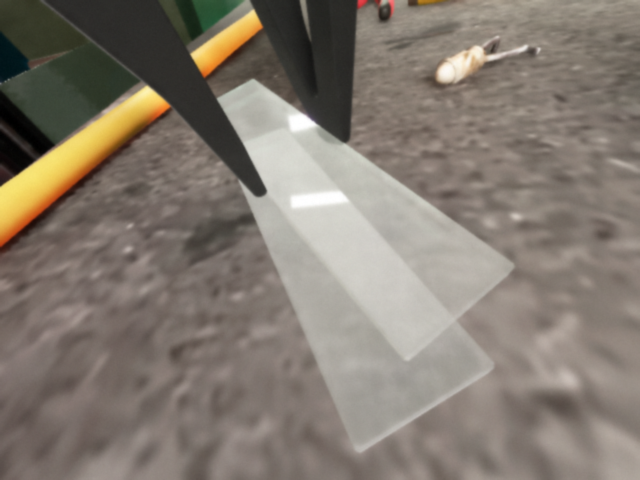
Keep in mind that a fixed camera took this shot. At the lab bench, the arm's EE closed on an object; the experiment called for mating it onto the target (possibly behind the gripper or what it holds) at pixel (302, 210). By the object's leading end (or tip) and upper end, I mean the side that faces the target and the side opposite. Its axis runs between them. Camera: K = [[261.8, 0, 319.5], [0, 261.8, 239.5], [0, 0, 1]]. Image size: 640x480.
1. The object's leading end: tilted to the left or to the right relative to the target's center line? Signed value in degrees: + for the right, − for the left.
3.9
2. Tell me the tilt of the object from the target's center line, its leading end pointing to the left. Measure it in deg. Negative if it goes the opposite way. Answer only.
-3.9
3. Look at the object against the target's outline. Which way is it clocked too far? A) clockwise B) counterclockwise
B
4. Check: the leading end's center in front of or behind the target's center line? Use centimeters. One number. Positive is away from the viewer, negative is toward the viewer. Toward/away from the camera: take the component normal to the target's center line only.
0.99
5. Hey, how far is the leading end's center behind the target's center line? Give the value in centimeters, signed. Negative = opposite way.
0.99
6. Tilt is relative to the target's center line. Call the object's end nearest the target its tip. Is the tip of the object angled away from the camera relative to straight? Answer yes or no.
yes
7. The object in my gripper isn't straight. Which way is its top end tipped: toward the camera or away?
Toward the camera.
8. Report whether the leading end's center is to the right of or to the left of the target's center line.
Right
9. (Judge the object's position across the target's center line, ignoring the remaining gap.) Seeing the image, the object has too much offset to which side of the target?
The right
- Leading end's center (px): [301, 170]
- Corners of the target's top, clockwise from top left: [224, 148], [285, 126], [500, 365], [354, 457]
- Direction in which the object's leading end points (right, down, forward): [0.19, 0.53, 0.83]
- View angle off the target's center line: 49.0°
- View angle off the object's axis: 49.6°
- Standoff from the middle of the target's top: 0.78 cm
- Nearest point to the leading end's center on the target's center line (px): [297, 190]
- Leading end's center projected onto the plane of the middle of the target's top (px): [306, 189]
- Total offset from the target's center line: 1.03 cm
